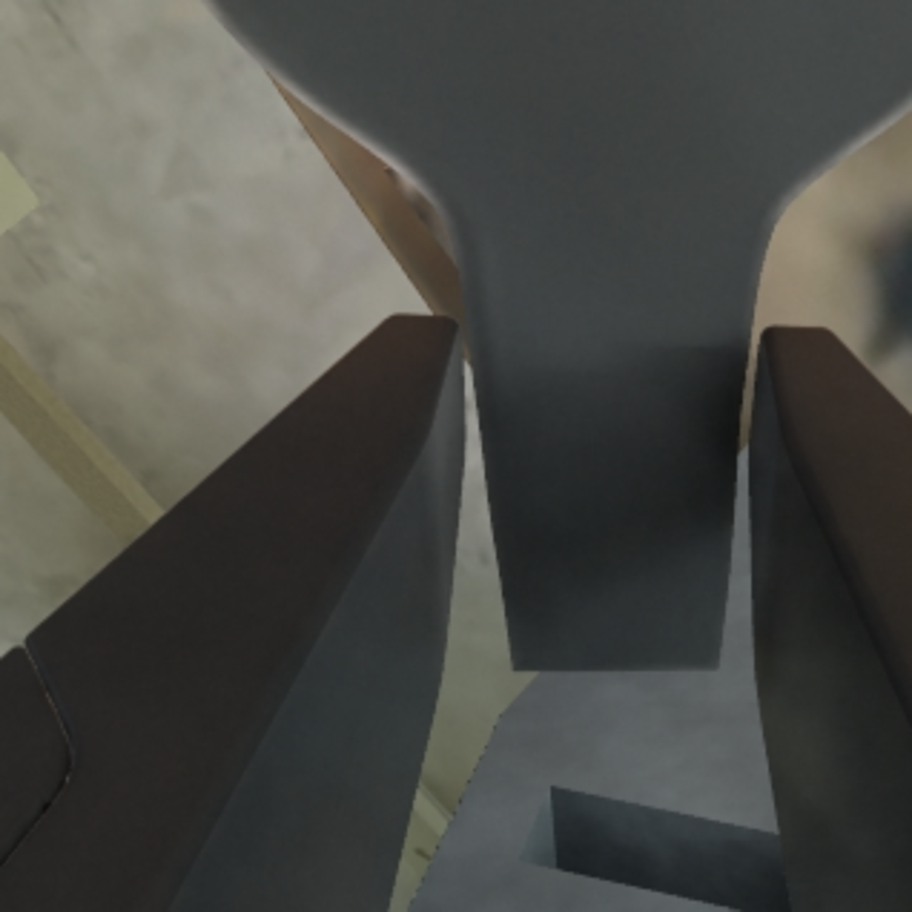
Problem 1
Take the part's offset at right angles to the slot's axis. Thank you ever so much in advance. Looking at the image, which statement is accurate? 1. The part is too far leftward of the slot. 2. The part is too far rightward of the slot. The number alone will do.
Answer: 1
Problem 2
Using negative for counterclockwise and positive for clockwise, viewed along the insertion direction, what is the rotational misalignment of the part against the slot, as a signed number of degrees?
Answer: -16°
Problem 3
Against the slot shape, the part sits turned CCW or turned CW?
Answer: CCW
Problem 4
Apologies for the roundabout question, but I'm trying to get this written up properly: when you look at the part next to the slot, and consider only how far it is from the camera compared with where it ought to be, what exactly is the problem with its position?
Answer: It's too far from the camera
